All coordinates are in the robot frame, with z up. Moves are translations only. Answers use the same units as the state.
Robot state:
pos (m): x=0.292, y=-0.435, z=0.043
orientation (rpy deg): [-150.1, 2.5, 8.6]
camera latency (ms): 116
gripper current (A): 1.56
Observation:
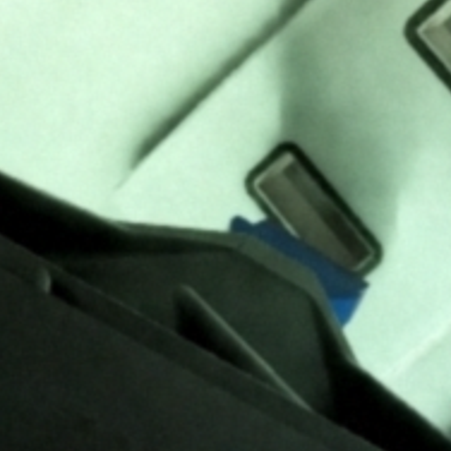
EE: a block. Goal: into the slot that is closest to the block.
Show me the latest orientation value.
[-150.1, 2.5, 8.6]

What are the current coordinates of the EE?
x=0.292, y=-0.435, z=0.043
